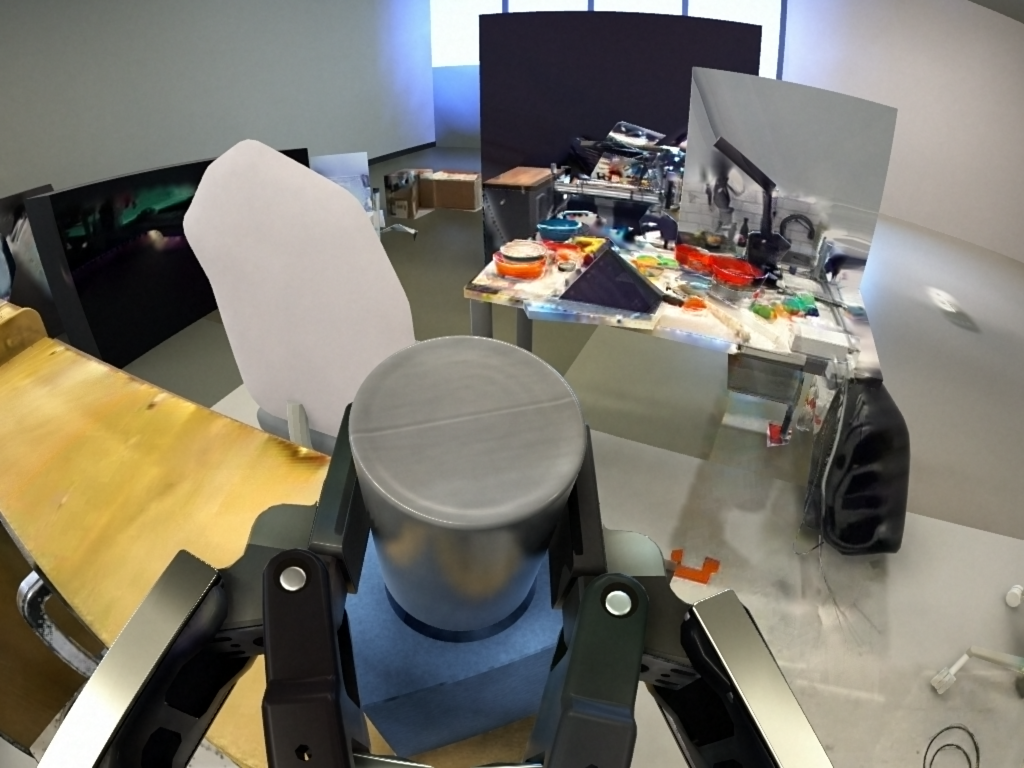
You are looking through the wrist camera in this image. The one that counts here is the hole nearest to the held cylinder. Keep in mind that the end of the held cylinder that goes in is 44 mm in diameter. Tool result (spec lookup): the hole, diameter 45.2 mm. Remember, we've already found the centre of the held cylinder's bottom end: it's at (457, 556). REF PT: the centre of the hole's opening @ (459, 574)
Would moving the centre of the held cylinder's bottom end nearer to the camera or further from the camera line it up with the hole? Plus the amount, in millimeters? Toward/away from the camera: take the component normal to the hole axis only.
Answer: 0 mm

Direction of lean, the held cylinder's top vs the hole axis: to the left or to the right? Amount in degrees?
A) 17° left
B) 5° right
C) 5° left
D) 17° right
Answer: B

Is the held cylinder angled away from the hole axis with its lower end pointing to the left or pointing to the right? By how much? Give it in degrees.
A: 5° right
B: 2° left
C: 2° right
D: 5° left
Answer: D

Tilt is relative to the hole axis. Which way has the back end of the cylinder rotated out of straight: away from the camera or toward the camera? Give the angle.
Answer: Toward the camera, 14°

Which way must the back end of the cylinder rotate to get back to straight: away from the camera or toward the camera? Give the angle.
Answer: Away from the camera, 14°
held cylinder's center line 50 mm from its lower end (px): (468, 456)
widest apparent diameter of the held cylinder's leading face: 156 px
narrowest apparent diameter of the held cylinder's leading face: 141 px
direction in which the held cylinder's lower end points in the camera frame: [-0.13, 0.67, 0.73]
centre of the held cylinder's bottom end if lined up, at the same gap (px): (457, 555)
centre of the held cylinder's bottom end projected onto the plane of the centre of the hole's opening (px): (460, 575)
